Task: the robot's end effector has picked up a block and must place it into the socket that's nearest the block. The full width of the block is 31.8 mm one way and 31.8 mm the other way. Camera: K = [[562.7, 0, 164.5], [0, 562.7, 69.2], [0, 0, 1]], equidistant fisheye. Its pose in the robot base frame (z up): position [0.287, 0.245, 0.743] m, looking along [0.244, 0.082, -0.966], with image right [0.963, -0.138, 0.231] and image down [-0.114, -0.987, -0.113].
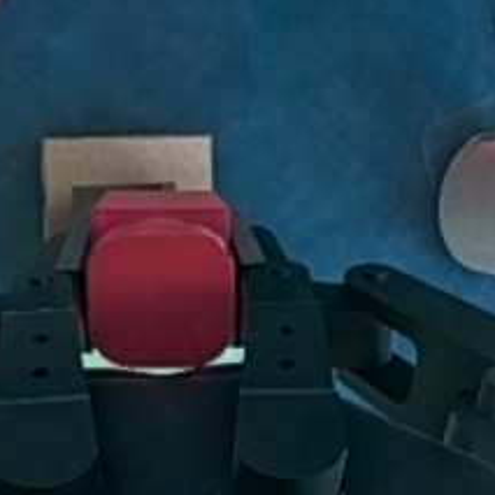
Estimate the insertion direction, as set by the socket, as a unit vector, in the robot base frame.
[0.00, 0.00, -1.00]

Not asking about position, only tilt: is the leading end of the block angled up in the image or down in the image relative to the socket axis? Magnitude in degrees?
Up, 1°

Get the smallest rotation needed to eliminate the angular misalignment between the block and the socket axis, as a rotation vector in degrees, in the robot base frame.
[1, 13, 0]

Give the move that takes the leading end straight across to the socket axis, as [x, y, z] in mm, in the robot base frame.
[-8.2, 2.0, 0.0]

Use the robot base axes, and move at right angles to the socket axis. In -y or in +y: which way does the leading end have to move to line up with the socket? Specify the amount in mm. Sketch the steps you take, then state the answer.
Move right ≈ -8.4 mm, along [0.99, -0.14, 0.00]
Move down in the image ≈ -0.8 mm, along [-0.14, -0.99, 0.00]
y: -8.4 × -0.14 + -0.8 × -0.99 = 2.0 mm
So: +y, 2.0 mm

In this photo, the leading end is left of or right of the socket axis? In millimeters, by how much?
Right, 8.4 mm

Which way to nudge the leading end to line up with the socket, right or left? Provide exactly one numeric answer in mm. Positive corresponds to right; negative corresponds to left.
-8.4

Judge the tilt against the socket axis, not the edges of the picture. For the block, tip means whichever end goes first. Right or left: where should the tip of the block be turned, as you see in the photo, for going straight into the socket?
left

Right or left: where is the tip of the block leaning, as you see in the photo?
right

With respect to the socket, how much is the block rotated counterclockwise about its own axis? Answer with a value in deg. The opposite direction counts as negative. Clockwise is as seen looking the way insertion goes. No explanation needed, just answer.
-1

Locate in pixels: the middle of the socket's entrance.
(126, 235)

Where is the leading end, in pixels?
(160, 243)

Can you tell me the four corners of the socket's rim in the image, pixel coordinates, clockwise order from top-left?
(71, 185), (175, 182), (177, 281), (76, 288)

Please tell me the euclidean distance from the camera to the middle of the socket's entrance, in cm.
17.7 cm

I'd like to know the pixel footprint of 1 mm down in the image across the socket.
3.1

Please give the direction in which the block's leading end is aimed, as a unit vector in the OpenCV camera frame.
[-0.01, 0.11, 0.99]

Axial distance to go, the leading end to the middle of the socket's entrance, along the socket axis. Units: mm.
Hard to tell from nearly end-on: roughly 0 to 15 mm. A look from the side would help.

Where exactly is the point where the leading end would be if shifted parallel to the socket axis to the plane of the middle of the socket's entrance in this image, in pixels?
(152, 237)
